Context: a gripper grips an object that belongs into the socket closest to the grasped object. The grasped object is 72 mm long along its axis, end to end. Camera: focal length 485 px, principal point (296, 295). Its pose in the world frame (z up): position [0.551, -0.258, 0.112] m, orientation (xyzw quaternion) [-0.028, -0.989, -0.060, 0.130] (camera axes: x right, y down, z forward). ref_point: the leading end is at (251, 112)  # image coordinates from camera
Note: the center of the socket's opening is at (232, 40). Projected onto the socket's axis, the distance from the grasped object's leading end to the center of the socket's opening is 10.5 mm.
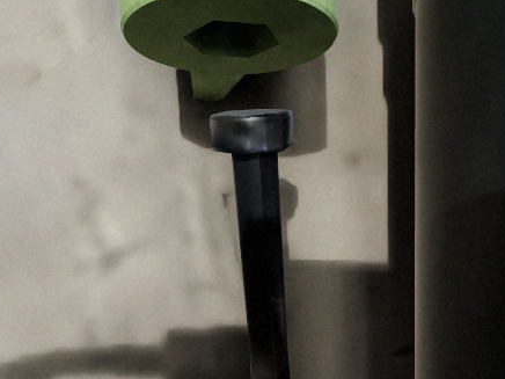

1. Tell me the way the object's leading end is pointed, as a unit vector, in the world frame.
[0.08, -0.95, 0.30]
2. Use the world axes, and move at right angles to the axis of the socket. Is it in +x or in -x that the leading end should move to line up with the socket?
+x
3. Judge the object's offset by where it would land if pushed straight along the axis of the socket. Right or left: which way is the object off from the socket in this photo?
It's off to the right.
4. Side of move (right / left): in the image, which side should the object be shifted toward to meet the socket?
Left
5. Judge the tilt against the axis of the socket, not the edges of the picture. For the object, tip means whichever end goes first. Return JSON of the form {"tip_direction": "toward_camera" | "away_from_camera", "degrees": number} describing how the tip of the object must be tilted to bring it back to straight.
{"tip_direction": "away_from_camera", "degrees": 17.9}
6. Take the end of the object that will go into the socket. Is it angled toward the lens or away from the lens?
Toward the lens
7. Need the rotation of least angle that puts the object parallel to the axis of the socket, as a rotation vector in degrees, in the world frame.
[17, 0, -5]
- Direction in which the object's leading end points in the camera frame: [-0.04, -0.90, -0.43]
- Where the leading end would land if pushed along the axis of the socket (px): (248, 40)
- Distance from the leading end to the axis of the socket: 2.3 mm
